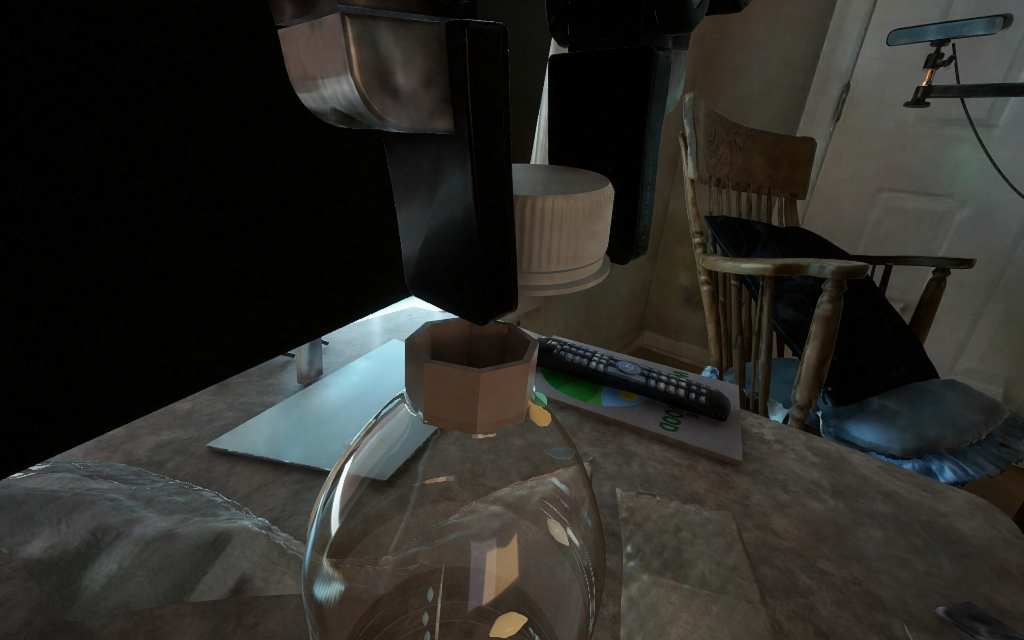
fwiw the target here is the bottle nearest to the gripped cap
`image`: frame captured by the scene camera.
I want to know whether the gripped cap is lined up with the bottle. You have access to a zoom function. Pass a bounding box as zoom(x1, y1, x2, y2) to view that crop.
zoom(320, 120, 700, 500)
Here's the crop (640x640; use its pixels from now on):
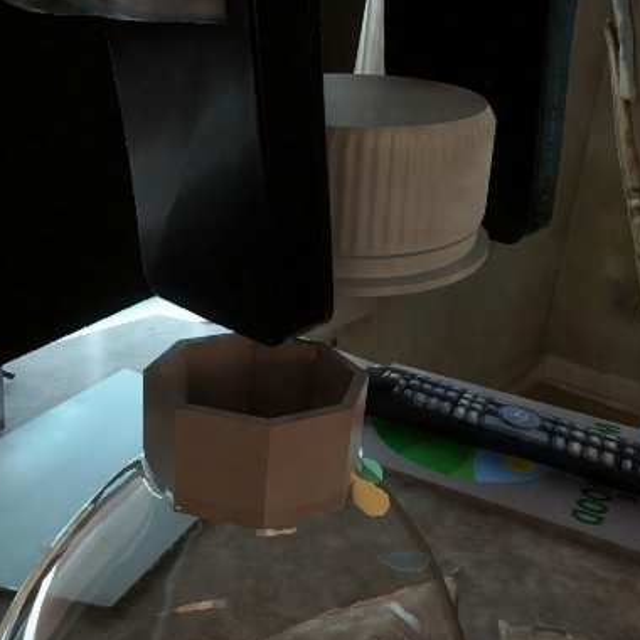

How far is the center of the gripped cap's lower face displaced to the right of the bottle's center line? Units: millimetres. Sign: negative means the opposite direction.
+8.7

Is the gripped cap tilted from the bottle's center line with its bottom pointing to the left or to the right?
Right

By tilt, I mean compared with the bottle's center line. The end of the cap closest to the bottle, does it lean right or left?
It leans right.

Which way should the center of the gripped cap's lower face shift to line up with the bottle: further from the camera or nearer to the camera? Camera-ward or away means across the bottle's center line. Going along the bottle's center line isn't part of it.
Nearer

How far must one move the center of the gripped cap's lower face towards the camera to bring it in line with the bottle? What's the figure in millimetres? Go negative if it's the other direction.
+8.1

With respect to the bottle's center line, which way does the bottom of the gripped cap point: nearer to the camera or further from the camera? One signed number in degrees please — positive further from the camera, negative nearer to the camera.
+8

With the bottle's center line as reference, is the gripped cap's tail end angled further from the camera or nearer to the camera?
Nearer

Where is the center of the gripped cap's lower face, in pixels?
(349, 239)

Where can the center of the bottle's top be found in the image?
(259, 371)

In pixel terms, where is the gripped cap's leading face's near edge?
(353, 299)

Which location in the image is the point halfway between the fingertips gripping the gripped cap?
(361, 261)

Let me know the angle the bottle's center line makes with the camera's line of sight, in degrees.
66°

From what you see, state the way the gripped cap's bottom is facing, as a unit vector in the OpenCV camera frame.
[-0.02, 0.87, 0.49]

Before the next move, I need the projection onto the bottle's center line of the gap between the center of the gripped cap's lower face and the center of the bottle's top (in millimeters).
13.6 mm

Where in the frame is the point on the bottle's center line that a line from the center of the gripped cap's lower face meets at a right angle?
(267, 250)

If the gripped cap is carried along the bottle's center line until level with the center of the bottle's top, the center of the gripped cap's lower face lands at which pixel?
(338, 349)

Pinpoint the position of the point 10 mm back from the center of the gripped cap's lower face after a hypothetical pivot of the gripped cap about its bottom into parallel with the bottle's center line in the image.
(359, 148)

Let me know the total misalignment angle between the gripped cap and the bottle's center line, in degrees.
9°
